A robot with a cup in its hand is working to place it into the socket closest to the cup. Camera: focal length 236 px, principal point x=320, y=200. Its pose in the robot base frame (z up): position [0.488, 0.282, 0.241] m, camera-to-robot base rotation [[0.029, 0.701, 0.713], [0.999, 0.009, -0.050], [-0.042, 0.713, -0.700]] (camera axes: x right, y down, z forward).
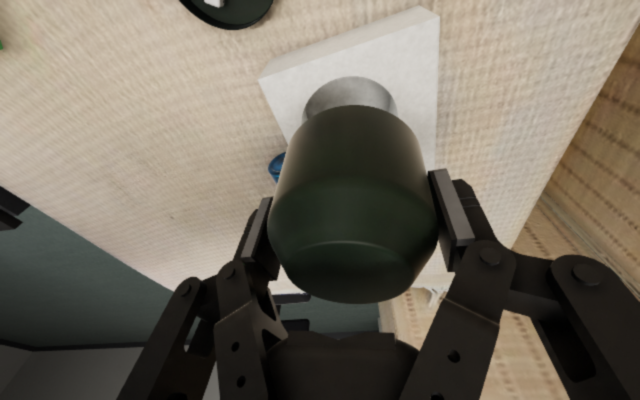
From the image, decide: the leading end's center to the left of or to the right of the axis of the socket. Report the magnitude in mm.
Left, 1 mm

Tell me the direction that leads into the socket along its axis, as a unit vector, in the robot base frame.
[0.00, 0.00, -1.00]

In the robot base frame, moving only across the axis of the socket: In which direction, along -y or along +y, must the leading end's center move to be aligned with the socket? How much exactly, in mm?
+y, 3 mm

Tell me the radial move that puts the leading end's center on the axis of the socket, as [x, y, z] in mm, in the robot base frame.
[10.8, 2.5, 0.0]

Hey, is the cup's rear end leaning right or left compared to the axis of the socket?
Left

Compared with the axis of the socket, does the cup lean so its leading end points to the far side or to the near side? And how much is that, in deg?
Far side, 1 degree

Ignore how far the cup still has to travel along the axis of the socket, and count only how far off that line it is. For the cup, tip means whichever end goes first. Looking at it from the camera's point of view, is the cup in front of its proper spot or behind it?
front

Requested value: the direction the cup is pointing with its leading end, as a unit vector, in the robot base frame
[0.01, 0.07, -1.00]
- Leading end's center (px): x=350, y=170
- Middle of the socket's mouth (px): x=348, y=127
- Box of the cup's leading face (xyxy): [285, 105, 421, 215]
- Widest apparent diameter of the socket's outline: 98 px
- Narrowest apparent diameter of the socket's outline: 88 px
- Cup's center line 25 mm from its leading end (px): x=349, y=201
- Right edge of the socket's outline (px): x=398, y=121
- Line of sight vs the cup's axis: 38 degrees
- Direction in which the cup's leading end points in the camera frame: [0.11, -0.70, 0.70]
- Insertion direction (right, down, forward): [0.04, -0.71, 0.70]
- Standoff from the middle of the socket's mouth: 70 mm
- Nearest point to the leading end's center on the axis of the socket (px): x=353, y=184
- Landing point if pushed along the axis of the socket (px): x=346, y=114
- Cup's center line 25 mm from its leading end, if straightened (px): x=353, y=202
